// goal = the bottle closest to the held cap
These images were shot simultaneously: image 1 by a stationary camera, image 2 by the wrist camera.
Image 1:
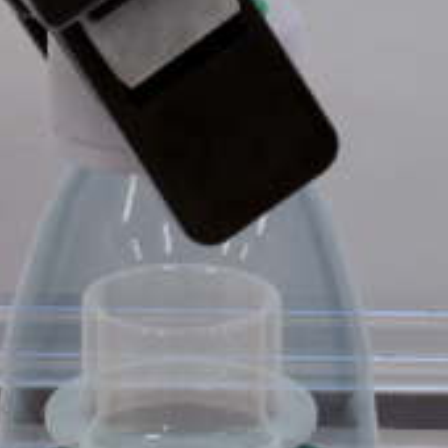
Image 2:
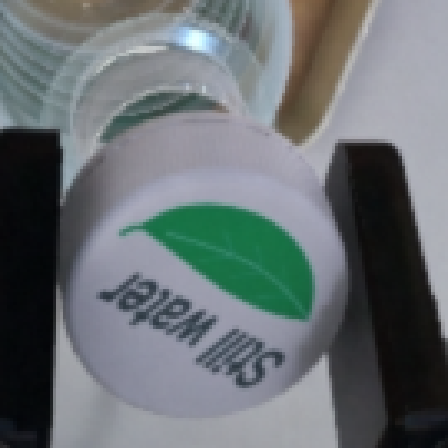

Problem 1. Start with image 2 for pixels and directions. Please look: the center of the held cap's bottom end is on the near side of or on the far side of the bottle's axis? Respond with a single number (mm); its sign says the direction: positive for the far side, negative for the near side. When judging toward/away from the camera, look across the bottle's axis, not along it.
0.0
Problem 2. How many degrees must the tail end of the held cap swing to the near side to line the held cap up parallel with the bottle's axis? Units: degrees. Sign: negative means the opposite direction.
3
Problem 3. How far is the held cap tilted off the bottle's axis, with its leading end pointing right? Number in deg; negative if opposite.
2
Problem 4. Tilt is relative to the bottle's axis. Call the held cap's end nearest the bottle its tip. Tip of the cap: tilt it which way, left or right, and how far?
2° to the left
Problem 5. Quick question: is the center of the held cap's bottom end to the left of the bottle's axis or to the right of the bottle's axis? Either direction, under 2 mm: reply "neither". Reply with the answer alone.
neither
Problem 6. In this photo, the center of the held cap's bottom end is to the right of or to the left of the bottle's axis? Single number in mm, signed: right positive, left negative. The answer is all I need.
-0.1
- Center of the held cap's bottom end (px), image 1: x=181, y=133
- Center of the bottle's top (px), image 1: x=181, y=296
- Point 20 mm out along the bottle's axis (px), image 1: x=181, y=147
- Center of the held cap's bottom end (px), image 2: x=194, y=235
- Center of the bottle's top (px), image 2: x=173, y=167
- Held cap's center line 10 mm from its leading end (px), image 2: x=204, y=277
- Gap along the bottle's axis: 21.8 mm
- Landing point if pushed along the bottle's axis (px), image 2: x=173, y=167
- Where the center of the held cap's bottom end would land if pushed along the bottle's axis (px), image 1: x=181, y=295
